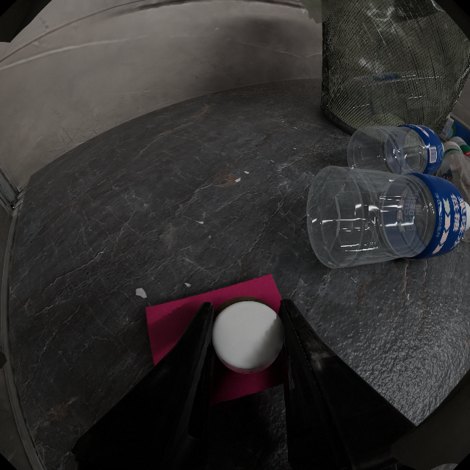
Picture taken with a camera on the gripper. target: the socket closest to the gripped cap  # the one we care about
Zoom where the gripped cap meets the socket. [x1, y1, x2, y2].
[160, 280, 300, 420]
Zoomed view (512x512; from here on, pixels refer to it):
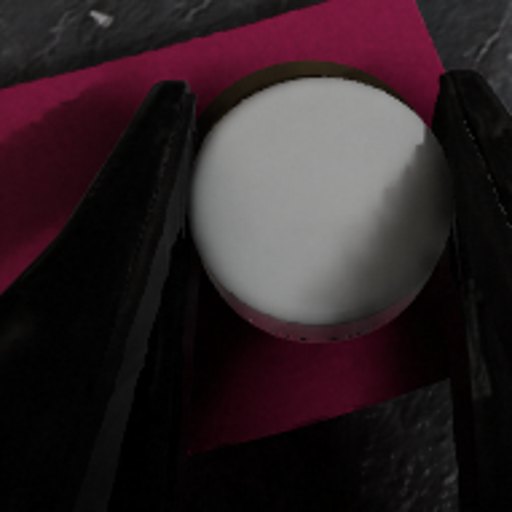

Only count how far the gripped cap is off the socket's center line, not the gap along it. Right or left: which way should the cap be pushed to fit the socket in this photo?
It should be pushed to the left.

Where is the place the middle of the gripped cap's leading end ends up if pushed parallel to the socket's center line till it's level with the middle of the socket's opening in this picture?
[319, 237]

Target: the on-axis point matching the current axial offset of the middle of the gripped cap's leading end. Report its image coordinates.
[307, 168]

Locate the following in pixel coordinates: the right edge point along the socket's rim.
[423, 176]

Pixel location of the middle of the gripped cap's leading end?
[319, 228]

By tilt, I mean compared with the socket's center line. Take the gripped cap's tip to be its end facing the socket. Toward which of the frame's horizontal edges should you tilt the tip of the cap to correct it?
Toward the top edge

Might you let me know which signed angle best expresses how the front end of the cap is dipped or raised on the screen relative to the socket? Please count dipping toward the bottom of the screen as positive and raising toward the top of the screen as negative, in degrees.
+6°

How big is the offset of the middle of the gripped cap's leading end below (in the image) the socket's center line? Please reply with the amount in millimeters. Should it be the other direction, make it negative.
8.1

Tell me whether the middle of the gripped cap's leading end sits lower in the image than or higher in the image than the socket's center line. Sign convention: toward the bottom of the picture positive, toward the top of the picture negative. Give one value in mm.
8.1

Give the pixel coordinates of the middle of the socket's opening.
[308, 180]

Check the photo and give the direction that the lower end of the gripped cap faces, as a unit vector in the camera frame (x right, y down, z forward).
[0.04, 0.67, 0.74]

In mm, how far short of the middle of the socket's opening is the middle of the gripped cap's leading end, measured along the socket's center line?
Unclear from nearly end-on: about 0 to 10 mm. A look from the side would help.

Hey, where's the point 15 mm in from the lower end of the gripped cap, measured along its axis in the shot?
[320, 195]

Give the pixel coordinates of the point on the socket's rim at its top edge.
[306, 74]
